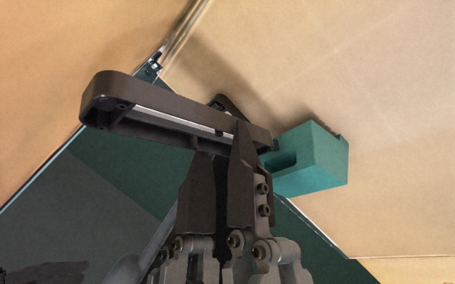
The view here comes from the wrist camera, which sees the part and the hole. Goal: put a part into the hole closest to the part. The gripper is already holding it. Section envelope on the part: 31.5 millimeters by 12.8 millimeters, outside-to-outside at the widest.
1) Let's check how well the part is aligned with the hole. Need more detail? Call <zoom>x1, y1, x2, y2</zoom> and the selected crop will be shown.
<zoom>80, 10, 310, 240</zoom>
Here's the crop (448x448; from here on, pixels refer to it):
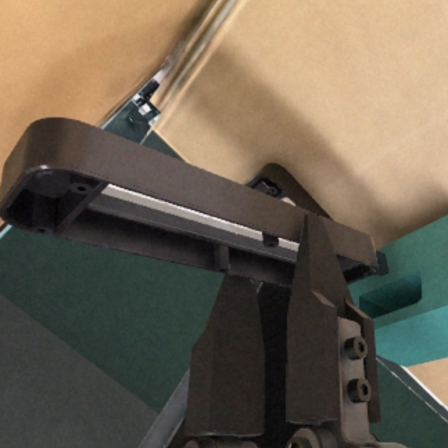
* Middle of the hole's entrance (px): [388, 298]
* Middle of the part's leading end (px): [362, 273]
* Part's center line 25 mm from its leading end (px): [320, 261]
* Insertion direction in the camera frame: [0.78, 0.41, 0.48]
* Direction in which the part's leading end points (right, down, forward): [0.71, 0.20, 0.68]
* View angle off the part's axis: 38 degrees
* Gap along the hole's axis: 14.7 mm
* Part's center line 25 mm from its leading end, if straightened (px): [314, 246]
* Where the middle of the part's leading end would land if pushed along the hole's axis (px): [387, 287]

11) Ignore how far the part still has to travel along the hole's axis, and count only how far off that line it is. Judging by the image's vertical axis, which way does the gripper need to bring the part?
Down

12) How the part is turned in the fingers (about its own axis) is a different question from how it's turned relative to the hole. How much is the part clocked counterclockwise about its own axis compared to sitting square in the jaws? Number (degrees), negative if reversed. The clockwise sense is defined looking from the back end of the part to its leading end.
+1

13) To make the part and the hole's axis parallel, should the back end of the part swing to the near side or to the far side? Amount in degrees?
Far side, 15 degrees

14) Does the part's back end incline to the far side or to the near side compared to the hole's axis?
Near side

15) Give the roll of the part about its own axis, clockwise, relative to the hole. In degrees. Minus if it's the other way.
-1

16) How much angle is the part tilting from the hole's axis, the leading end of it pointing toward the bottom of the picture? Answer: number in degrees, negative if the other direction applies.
-8

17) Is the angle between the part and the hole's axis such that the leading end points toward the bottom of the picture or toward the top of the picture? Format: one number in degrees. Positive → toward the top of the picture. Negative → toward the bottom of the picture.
+8

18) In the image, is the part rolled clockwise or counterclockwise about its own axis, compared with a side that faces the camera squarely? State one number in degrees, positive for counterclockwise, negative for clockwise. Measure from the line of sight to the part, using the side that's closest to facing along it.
+32

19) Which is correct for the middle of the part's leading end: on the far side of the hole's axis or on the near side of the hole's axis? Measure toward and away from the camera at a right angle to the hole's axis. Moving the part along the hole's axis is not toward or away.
Far side

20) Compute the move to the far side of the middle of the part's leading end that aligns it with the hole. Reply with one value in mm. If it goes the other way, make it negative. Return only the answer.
-3.5
